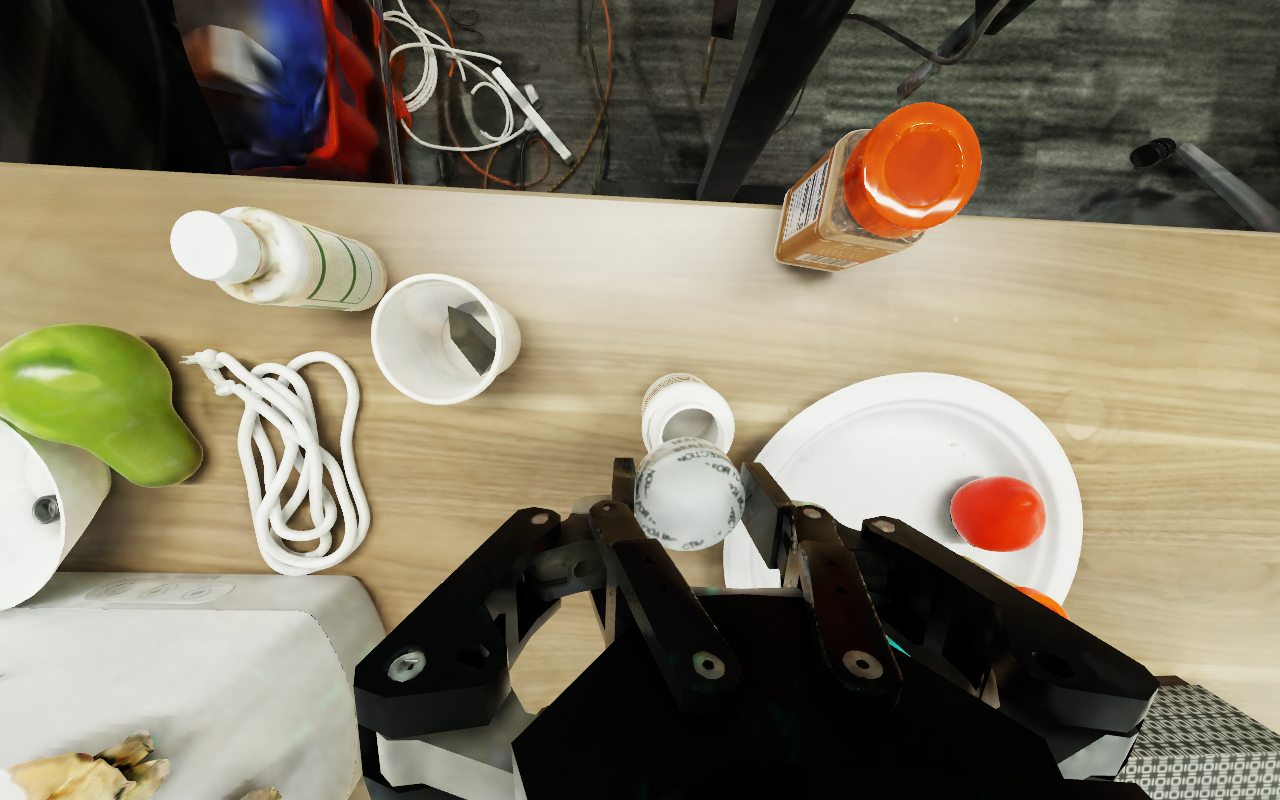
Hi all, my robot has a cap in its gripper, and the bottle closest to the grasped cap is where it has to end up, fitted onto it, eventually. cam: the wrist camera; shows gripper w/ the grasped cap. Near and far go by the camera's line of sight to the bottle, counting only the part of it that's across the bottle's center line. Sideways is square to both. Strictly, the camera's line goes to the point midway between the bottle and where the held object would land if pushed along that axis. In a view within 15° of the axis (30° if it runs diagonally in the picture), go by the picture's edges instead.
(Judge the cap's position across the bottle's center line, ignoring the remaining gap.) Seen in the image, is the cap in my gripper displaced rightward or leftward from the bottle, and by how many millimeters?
Leftward, 9.9 mm
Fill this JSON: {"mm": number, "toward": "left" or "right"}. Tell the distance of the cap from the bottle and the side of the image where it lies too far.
{"mm": 9.9, "toward": "left"}
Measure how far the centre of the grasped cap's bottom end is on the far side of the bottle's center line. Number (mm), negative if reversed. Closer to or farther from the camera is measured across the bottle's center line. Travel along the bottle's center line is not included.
6.9
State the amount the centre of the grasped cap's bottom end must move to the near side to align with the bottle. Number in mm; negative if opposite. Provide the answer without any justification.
6.9
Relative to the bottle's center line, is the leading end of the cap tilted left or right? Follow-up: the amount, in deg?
Left, 1 degree
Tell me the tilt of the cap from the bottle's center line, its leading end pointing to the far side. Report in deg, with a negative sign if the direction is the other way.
-8
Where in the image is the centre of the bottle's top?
[693, 439]
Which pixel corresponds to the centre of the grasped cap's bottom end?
[684, 483]
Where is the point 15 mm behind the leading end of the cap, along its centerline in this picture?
[691, 501]
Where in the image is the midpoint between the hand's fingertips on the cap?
[684, 480]
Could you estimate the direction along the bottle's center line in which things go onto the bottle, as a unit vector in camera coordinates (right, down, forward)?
[0.00, -0.14, 0.99]
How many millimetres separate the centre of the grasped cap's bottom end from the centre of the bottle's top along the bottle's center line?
Can't tell exactly when looking along the axis: roughly 26 to 48 mm. A side view would settle it.
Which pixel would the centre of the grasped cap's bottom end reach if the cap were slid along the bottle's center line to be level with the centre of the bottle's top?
[677, 460]
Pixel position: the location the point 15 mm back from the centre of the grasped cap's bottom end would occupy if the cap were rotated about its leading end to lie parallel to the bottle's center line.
[688, 497]
